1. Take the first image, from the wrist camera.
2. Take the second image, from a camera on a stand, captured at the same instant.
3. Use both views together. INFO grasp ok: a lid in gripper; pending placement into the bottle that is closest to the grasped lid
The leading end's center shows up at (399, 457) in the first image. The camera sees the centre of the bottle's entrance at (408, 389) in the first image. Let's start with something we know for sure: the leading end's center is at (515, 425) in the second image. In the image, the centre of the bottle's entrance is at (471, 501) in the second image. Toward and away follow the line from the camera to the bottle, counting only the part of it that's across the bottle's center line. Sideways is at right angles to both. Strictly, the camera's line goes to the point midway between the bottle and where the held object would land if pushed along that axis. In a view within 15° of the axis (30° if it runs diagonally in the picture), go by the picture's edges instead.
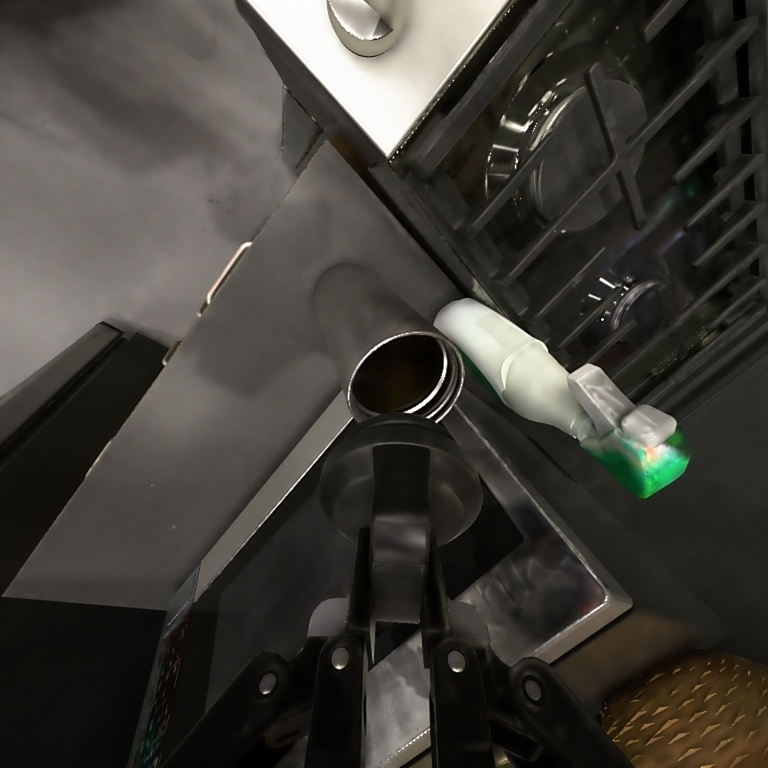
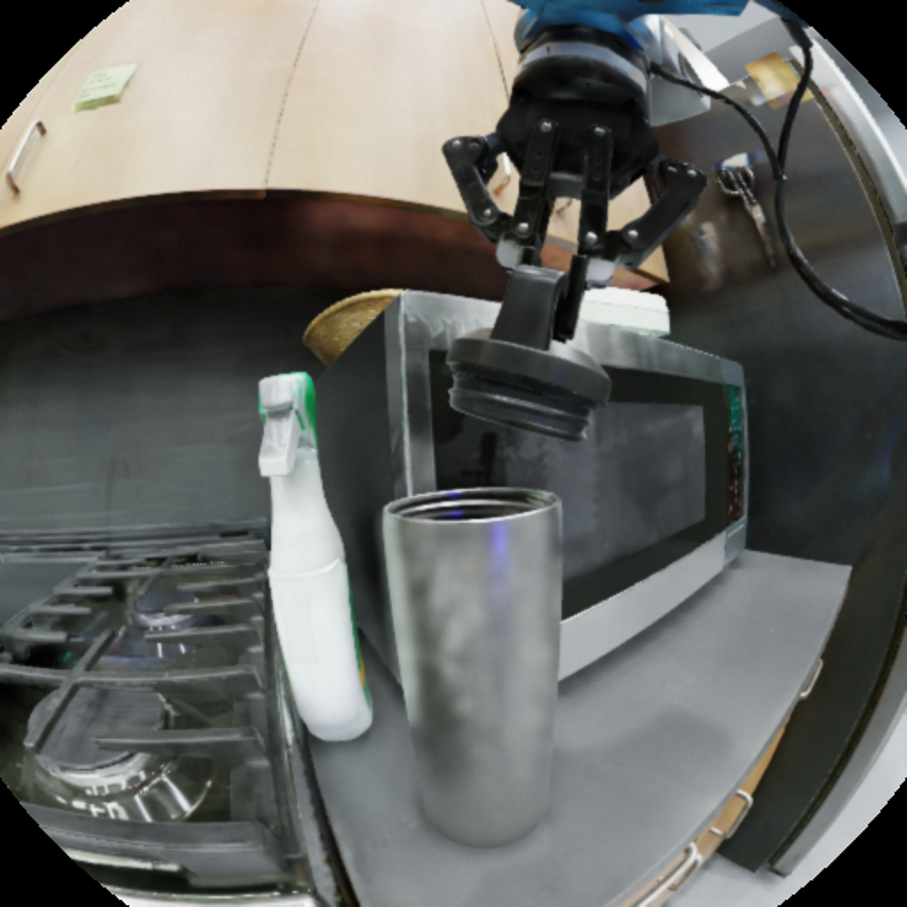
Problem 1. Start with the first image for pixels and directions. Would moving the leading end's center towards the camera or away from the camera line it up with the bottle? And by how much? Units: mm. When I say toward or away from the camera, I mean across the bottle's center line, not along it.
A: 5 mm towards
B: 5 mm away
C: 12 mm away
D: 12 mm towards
D
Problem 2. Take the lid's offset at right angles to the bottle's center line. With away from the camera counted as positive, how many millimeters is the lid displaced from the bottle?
12 mm
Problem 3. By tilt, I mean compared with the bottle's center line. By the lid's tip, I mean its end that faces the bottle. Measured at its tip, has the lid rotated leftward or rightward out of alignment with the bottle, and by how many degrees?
Rightward, 17.7°
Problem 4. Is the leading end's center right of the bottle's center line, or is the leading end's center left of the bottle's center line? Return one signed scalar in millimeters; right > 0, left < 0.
-23
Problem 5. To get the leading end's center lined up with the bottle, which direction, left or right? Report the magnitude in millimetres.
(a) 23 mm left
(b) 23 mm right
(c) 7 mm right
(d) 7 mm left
b
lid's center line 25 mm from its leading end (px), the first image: (398, 495)
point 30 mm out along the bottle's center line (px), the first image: (428, 419)
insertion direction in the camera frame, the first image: [-0.28, -0.50, 0.82]
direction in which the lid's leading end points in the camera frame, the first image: [0.05, -0.52, 0.85]
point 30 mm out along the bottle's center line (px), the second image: (467, 429)
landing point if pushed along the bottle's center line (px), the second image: (518, 493)
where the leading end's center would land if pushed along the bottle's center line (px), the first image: (382, 422)
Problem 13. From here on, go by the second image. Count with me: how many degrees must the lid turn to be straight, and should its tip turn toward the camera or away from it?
4.7 degrees, toward the camera.
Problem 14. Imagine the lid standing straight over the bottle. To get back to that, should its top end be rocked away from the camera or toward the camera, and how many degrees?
Away from the camera, 4.7 degrees.
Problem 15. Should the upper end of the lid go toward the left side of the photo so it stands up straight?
Yes
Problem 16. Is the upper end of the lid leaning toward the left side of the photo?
No
